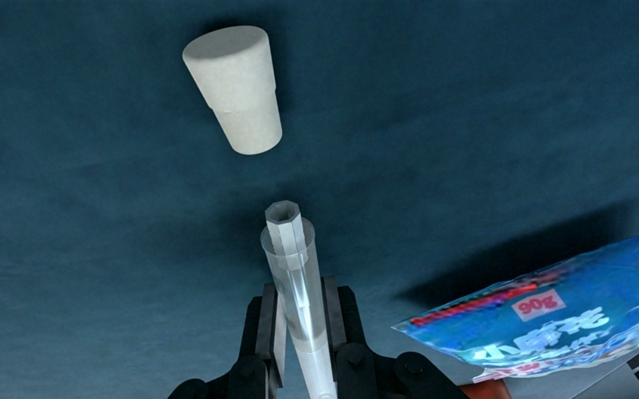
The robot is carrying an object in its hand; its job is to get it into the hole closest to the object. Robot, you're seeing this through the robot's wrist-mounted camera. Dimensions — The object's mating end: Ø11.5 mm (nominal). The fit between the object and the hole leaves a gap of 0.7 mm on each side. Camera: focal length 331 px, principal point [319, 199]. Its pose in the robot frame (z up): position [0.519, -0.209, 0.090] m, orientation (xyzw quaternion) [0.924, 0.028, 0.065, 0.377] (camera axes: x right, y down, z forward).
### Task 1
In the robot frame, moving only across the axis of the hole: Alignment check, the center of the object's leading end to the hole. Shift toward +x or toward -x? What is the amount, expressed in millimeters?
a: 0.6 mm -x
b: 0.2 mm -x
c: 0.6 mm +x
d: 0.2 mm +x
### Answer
a
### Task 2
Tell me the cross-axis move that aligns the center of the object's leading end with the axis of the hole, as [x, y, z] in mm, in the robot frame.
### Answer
[-0.6, -0.1, -2.6]
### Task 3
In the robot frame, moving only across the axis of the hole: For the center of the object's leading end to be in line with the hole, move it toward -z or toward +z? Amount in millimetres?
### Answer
2.6 mm -z
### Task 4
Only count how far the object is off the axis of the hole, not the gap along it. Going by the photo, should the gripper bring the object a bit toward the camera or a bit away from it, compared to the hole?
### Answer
A bit away from the camera, 2.7 mm.
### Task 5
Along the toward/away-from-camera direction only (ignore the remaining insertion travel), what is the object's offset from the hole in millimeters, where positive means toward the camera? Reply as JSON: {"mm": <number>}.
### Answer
{"mm": 2.7}
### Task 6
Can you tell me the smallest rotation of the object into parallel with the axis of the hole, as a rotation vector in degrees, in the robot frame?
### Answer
[4, 1, 4]
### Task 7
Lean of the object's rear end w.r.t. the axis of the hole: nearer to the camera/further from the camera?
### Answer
nearer
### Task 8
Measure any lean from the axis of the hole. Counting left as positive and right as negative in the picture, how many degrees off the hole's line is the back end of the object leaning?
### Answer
4°
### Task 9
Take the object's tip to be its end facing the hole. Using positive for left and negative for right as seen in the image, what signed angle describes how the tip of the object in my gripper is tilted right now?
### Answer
-4°
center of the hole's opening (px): [257, 139]
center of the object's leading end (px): [282, 212]
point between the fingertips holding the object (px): [303, 304]
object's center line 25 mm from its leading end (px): [292, 259]
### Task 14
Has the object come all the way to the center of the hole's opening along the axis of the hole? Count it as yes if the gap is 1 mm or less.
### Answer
no
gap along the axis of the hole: 28.3 mm
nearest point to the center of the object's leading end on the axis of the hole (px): [280, 206]
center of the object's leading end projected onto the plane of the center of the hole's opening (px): [259, 144]
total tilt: 6°
